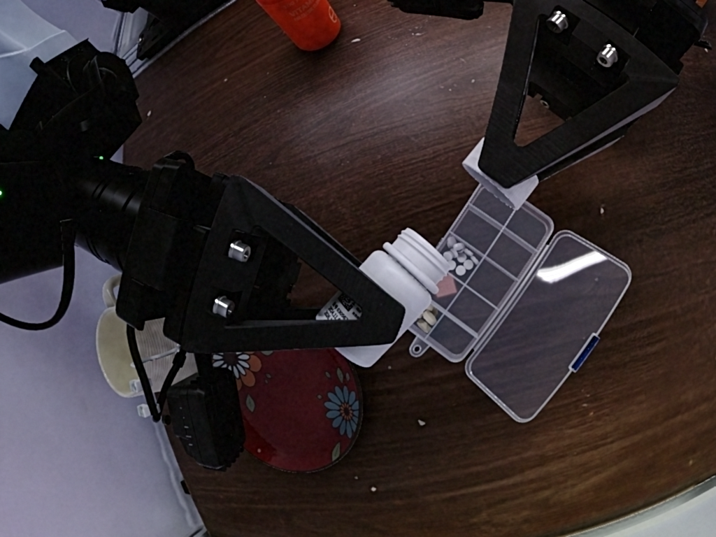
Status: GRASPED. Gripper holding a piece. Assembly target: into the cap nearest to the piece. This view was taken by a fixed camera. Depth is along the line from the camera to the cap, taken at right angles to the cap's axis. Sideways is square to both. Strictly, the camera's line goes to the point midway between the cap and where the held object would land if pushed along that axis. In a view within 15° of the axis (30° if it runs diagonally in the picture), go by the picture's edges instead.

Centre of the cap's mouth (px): (489, 186)
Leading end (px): (429, 247)
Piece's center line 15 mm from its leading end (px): (405, 274)
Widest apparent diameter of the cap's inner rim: 66 px
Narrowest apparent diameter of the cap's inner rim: 8 px
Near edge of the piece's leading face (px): (431, 245)
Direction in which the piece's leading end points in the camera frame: [0.67, -0.74, -0.08]
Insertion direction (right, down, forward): [0.60, -0.74, -0.30]
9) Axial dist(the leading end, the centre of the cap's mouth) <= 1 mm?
No
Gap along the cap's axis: 36.0 mm
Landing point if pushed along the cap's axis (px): (483, 181)
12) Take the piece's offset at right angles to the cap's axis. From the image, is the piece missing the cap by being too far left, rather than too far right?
Yes
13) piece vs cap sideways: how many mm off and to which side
3.2 mm, left
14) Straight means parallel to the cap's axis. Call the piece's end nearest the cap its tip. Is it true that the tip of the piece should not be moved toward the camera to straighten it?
No
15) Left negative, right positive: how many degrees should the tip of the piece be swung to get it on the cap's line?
-2°
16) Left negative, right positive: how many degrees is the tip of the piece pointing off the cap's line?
2°
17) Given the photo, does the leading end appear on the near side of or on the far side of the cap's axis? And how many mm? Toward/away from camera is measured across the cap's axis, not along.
Hard to tell from this view: somewhere between 9.0 mm to the near side and 7.0 mm to the far side. I'd look again from closer, or from another side.
